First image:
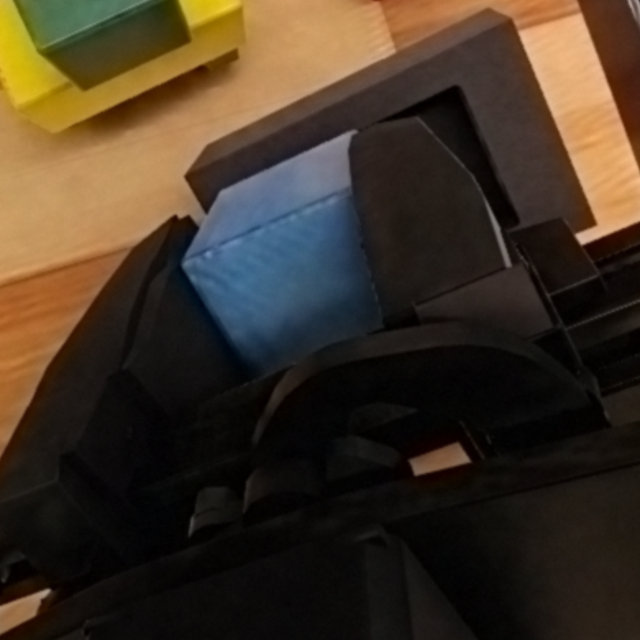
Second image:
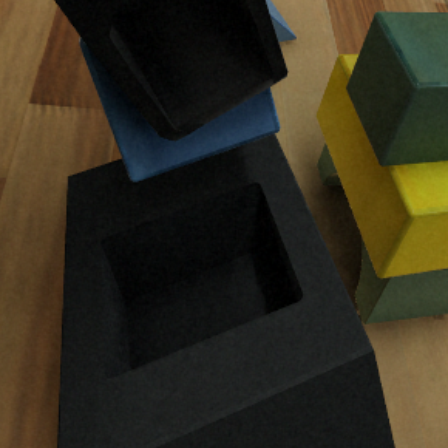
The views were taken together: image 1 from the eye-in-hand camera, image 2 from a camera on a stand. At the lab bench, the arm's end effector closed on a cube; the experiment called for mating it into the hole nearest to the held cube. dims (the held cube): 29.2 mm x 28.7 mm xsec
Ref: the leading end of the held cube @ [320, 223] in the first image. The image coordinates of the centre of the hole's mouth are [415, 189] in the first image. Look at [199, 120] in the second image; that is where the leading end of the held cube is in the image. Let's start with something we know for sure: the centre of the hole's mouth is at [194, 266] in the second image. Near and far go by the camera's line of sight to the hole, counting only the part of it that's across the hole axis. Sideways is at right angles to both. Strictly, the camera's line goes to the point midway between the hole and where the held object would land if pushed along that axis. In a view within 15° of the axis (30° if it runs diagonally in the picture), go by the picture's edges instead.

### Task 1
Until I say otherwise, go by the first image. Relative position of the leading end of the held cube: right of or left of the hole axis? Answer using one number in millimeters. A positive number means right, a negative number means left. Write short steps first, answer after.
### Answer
Leading end at [320, 223], hole at [415, 189]
Gap along the axis ≈ 19.2 mm
Pushed straight in, it lands at [324, 189]
Its miss has a component of 90.8 px left
Scale that way ≈ 4.66 px/mm
Offset = 90.8 / 4.66 = 19.5 mm
Answer: -19.5
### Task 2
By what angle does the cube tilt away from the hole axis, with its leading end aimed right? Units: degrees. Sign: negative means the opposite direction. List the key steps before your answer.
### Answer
Leading end at [320, 223]
30 mm back along its center line: [307, 306]
If it were straight, that would be at [310, 303]
The difference has a component of 3.2 px left
At about 6.75 px/mm, that's 3.2 / 6.75 = 0.5 mm
Its tail end leans asin(0.5 / 30) = 1° that way, so its leading end points right
Answer: 1
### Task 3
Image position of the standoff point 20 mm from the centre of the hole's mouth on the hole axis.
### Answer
[424, 225]
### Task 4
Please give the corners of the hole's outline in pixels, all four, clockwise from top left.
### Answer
[307, 154], [459, 83], [522, 223], [375, 284]
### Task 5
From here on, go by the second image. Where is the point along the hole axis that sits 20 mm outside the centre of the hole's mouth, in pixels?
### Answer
[165, 183]
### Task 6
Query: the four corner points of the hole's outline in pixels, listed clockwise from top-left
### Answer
[100, 238], [260, 180], [304, 298], [104, 381]
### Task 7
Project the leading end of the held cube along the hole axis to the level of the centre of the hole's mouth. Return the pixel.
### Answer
[221, 193]
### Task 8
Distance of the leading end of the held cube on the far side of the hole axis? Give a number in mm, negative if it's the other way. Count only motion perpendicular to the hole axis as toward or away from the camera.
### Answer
17.2
